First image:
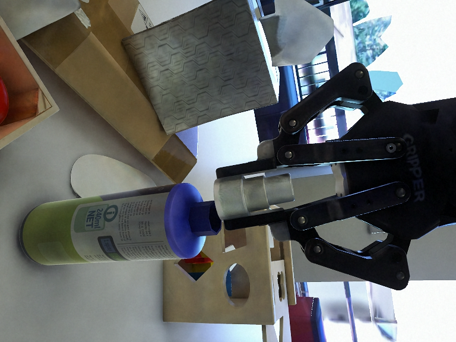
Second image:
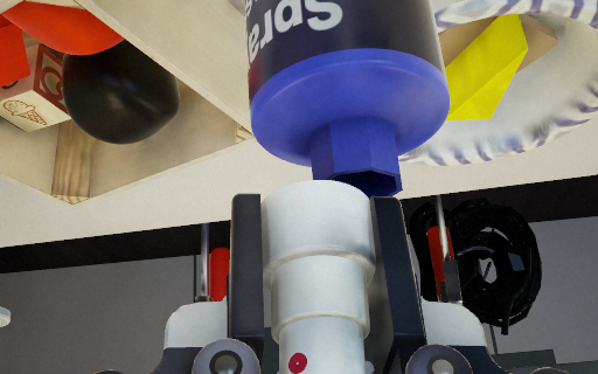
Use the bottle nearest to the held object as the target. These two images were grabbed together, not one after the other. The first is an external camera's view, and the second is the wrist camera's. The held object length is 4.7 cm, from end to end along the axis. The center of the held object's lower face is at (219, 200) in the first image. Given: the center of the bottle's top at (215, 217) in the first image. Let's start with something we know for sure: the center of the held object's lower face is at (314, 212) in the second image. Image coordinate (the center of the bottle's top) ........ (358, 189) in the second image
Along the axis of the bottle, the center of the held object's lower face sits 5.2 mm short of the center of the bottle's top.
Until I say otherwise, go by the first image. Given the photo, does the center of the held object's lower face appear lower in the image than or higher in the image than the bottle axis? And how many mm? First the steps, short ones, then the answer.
Leading end at (219, 200), bottle at (215, 217)
Gap along the axis ≈ 5.2 mm
Pushed straight on, it lands at (212, 201)
Its miss has a component of 16.9 px toward the top of the picture
Scale that way ≈ 1.55 px/mm
Offset = 16.9 / 1.55 = 10.9 mm
Answer: higher, 10.9 mm
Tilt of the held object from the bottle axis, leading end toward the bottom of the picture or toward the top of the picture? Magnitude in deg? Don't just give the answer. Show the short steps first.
Leading end at (219, 200)
30 mm back along its center line: (265, 192)
If it were straight, that would be at (264, 194)
The difference has a component of 2.4 px toward the top of the picture
At about 1.62 px/mm, that's 2.4 / 1.62 = 1.5 mm
Its back end leans asin(1.5 / 30) = 3° that way, so its leading end points toward the bottom of the picture
Answer: down, 3°
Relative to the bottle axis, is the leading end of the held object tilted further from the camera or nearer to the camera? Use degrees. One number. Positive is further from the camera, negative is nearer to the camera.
-9
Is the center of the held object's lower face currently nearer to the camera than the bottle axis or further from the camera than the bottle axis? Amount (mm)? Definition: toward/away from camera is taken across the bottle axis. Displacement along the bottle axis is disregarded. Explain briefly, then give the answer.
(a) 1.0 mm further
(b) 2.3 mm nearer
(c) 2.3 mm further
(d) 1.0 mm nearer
The first image: leading end at (219, 200), bottle at (215, 217)
The second image: leading end at (314, 212), bottle at (358, 189)
Let g be the gap along the axis, d the offset away from the first image's camera, and s the offset downward in the first image
s ≈ -10.9 mm
In the first image it looks 3.7 mm out along the axis: 0.92 g + 0.4 d + 0.01 s = 3.7
In the second image it looks 4.3 mm out along the axis: 0.9 g - 0.42 d + 0.12 s = 4.3
Solving: g = 5.1 mm, d = -2.3 mm
Answer: b
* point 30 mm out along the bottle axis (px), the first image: (259, 213)
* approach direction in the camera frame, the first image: [-0.93, 0.14, 0.35]
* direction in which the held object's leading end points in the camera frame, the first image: [-0.96, 0.18, 0.20]
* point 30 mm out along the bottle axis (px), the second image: (373, 310)
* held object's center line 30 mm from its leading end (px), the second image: (322, 330)
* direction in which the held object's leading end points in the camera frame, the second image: [-0.04, -0.81, 0.58]
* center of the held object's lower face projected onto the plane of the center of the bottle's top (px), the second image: (313, 193)
